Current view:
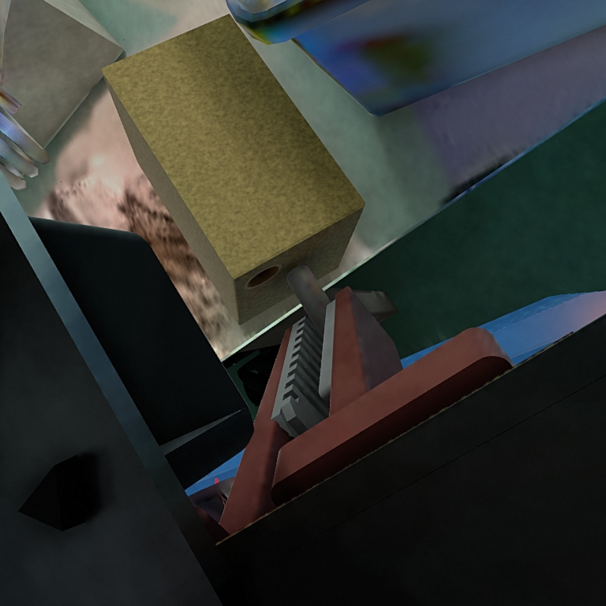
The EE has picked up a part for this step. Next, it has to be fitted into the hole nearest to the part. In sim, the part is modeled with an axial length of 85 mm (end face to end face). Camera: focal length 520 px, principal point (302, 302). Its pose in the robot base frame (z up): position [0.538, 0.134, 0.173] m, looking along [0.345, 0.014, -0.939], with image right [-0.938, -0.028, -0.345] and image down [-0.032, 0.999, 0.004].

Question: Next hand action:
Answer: Move the part 7.4 mm left and 7.1 mm towards the camera. Then slide it straight in.
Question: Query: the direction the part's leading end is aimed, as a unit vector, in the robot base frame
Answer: [0.61, -0.80, 0.01]
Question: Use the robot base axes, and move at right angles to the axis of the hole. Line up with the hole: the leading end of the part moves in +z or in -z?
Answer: +z
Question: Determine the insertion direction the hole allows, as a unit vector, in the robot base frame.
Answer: [0.60, -0.80, 0.00]
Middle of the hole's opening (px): (263, 276)
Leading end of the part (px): (294, 269)
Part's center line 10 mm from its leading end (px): (315, 301)
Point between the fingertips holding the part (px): (340, 338)
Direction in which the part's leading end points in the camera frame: [-0.55, -0.81, 0.19]
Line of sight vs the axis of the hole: 74°
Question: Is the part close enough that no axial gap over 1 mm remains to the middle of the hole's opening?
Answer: Yes
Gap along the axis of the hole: 0.7 mm
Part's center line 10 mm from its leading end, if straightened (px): (315, 301)
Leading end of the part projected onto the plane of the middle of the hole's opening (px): (292, 266)
